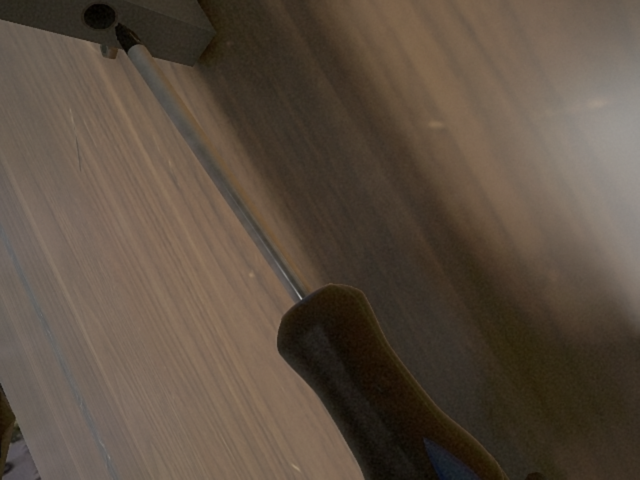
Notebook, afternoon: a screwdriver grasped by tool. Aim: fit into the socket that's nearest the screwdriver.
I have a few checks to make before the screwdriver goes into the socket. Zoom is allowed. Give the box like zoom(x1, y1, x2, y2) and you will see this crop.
zoom(30, 0, 160, 130)
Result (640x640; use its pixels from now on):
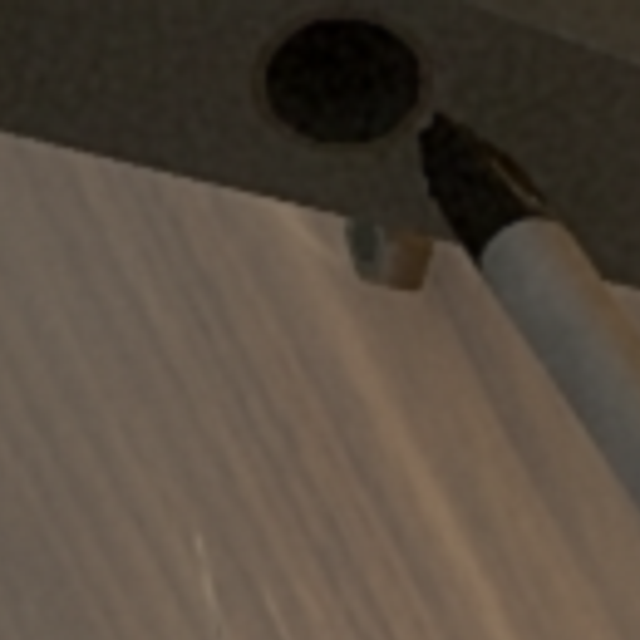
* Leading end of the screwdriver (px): (440, 129)
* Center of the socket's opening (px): (344, 83)
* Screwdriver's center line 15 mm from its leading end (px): (561, 307)
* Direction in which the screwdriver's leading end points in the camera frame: [-0.57, -0.81, 0.14]
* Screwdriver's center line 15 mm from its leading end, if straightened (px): (545, 315)
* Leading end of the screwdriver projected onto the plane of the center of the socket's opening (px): (400, 59)

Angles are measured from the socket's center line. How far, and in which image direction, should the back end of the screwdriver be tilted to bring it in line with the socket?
4° to the left

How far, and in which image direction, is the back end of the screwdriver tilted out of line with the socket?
4° to the right

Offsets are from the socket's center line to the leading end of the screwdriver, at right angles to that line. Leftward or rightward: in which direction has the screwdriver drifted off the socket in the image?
Rightward

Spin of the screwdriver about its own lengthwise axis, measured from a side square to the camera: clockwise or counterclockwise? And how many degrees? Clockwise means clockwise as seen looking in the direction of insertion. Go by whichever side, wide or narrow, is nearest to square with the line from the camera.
Counterclockwise, 24°
